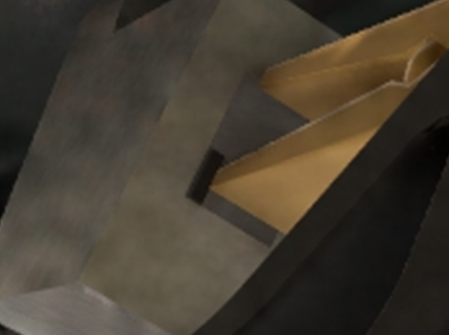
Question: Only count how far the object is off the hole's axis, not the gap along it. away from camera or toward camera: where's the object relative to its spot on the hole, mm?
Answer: away from camera, 2.2 mm

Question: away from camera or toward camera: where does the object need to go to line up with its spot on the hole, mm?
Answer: toward camera, 2.2 mm

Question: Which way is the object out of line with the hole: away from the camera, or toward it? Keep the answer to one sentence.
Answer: It is out of line away from the camera.
